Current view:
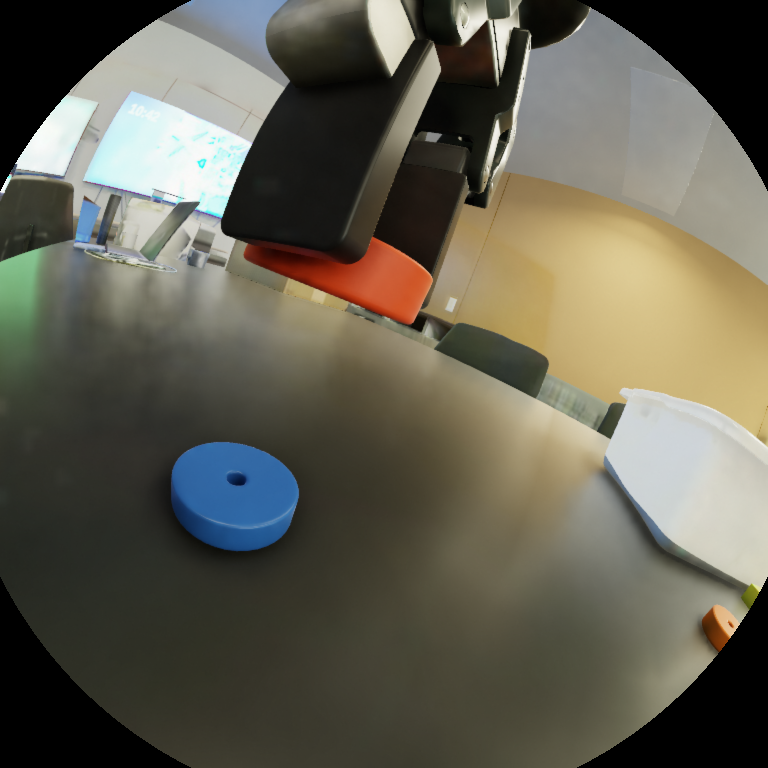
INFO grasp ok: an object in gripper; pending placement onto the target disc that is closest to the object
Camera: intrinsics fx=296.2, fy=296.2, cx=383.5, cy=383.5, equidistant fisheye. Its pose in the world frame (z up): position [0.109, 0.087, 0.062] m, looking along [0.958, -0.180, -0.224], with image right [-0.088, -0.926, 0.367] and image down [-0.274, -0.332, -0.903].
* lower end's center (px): (327, 291)
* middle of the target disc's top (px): (236, 477)
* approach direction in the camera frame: [-0.37, 0.90, 0.22]
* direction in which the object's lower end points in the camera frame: [-0.39, 0.89, 0.23]
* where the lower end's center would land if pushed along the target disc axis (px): (264, 497)
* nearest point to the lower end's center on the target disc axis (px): (288, 278)
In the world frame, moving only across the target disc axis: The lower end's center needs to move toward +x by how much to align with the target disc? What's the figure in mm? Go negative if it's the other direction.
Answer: +4
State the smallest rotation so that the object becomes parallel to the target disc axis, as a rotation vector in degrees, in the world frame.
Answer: [-1, 1, 0]
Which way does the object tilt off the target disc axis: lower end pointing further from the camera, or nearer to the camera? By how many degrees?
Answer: further, 1.1°
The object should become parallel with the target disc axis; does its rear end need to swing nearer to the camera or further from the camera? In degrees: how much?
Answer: further, 1.1°
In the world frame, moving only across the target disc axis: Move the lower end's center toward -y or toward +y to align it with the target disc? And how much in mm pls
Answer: +y, 9 mm
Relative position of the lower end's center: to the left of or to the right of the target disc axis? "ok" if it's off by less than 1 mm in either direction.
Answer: right
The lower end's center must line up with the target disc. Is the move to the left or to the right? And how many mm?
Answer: left, 8 mm
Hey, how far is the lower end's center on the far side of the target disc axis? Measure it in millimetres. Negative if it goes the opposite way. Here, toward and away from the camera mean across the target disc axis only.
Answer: -5
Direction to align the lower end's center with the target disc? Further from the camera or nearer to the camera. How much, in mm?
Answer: further, 5 mm
